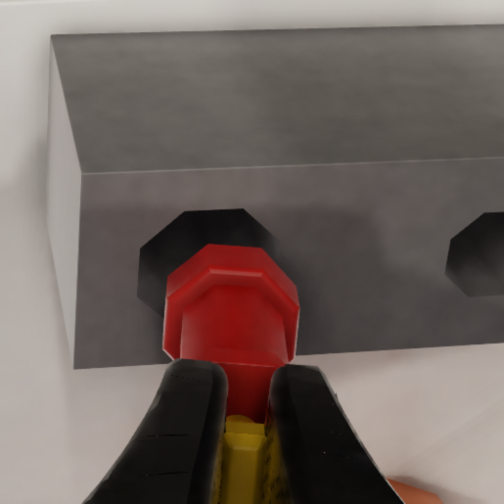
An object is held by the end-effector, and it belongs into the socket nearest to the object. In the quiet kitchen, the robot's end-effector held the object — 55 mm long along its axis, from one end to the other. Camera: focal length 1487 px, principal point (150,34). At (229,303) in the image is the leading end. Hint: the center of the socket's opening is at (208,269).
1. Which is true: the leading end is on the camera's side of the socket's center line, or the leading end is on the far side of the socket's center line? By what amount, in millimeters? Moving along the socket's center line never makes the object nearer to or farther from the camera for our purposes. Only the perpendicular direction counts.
2.6 mm to the far side
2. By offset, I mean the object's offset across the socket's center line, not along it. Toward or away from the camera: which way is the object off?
Away from the camera
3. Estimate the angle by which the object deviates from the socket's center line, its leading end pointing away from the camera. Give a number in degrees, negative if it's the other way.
17
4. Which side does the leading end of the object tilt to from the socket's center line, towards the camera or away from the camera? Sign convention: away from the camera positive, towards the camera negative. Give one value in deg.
17
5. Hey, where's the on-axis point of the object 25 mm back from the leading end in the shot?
(233,379)
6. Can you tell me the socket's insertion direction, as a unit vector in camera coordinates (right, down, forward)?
[-0.16, -0.46, 0.87]
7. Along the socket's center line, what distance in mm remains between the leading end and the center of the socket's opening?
6.0 mm
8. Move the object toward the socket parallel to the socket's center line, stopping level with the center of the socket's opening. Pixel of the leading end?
(221,279)
